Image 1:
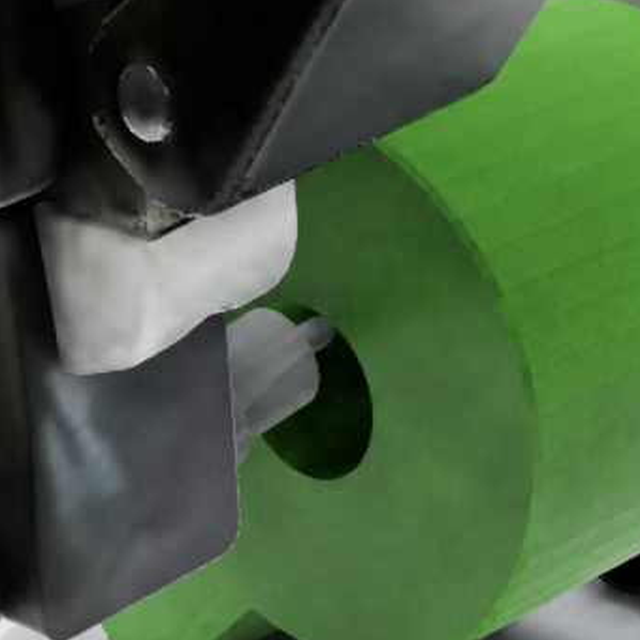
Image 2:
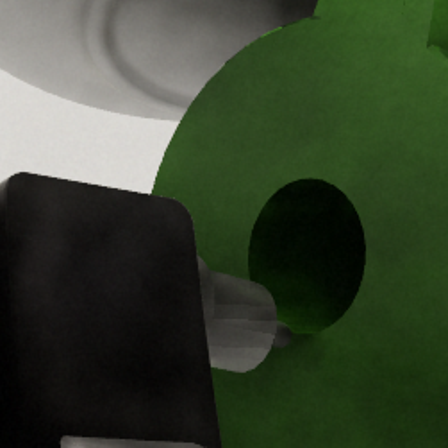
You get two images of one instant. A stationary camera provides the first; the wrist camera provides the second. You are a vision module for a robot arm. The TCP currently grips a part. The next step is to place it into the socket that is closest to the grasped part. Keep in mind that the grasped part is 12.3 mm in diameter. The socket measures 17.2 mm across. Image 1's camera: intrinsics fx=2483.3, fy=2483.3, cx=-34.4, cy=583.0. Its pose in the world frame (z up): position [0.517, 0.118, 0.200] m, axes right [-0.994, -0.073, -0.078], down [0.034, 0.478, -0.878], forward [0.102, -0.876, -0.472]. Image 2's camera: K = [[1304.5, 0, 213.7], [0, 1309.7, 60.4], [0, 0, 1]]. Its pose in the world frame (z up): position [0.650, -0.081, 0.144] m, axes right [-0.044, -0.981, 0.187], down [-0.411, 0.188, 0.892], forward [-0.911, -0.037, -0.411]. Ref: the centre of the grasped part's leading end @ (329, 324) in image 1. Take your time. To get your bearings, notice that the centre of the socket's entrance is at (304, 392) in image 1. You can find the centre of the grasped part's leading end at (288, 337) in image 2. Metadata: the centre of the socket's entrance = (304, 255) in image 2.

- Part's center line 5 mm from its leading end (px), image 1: (291, 349)
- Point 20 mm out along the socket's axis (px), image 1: (142, 462)
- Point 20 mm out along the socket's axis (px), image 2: (176, 240)
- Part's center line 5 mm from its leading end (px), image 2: (255, 329)
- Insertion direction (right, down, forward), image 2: [0.70, 0.17, 0.70]
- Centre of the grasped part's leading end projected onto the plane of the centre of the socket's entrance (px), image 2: (293, 337)
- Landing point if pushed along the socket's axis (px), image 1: (336, 321)
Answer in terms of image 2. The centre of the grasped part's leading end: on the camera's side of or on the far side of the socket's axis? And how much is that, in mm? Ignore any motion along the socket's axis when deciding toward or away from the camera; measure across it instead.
0.9 mm to the far side
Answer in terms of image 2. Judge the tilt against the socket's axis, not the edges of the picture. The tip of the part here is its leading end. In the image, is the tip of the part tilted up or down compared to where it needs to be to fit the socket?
down
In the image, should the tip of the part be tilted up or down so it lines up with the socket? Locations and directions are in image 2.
up
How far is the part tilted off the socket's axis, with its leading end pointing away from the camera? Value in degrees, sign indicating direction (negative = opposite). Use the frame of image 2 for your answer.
-4
